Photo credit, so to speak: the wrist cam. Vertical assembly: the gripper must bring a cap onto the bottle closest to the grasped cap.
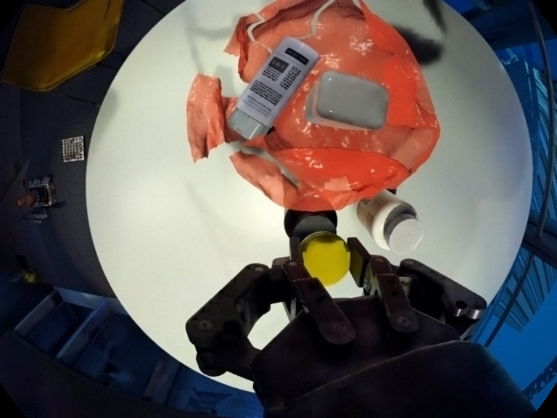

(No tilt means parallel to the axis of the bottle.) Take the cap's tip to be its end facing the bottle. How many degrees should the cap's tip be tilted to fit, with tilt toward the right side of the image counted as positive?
7°
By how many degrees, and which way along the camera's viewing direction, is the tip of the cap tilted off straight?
18° away from the camera
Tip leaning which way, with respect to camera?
Away from the camera.
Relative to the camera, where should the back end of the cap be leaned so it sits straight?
Away from the camera
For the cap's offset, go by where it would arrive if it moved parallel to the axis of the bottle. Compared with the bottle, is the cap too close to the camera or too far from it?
Too far
